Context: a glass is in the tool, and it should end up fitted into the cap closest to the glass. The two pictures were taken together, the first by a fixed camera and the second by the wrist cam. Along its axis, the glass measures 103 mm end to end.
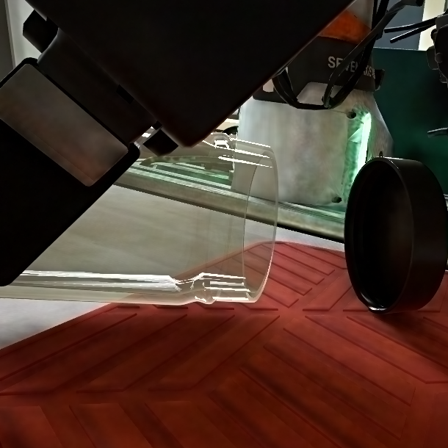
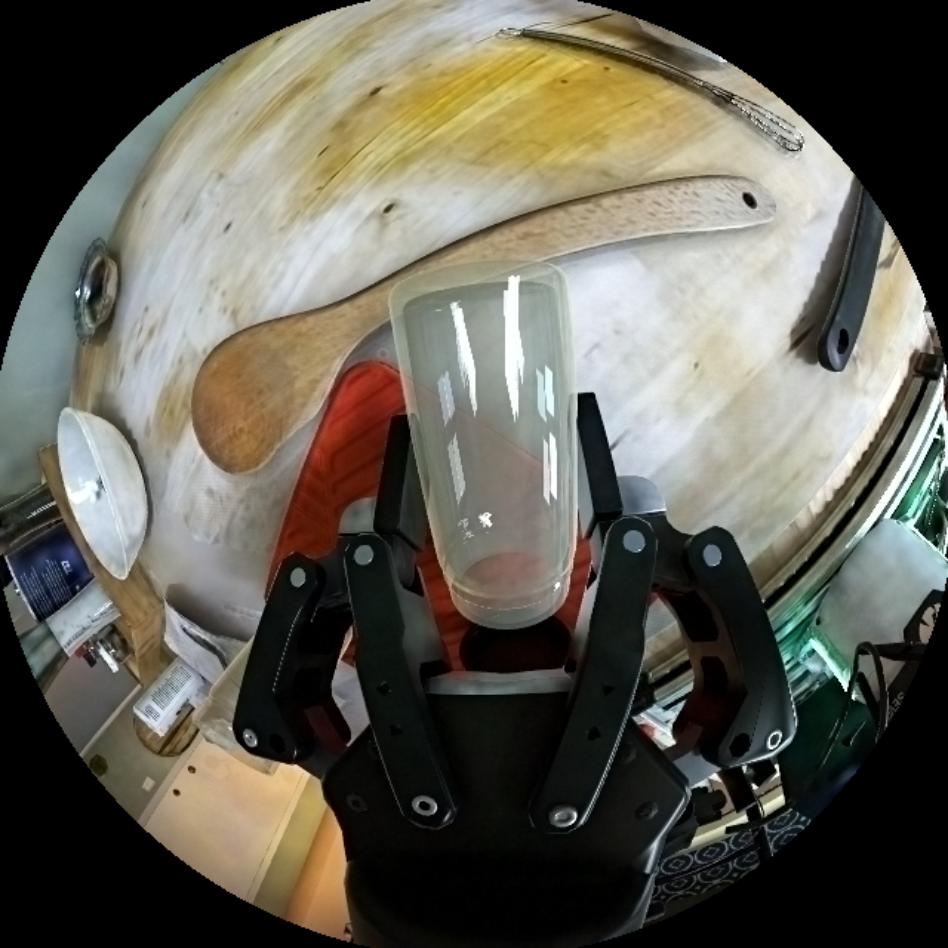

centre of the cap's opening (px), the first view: [373, 236]
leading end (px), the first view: [257, 225]
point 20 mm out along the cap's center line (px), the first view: [315, 237]
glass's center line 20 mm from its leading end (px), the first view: [182, 215]
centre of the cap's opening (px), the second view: [515, 643]
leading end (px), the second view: [509, 583]
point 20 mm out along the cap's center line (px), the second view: [511, 611]
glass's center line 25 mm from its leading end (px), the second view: [505, 529]
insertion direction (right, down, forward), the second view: [0.14, 0.94, 0.30]
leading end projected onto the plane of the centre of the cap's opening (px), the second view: [516, 649]
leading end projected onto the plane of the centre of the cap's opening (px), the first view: [373, 226]
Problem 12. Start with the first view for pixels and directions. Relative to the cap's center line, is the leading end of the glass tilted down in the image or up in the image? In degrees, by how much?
6.8 deg down
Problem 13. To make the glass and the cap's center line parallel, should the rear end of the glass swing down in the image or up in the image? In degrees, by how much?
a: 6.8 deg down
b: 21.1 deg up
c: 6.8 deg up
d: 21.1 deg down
a
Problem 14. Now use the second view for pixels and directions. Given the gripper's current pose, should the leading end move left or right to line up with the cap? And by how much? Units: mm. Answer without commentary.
0.4 mm left
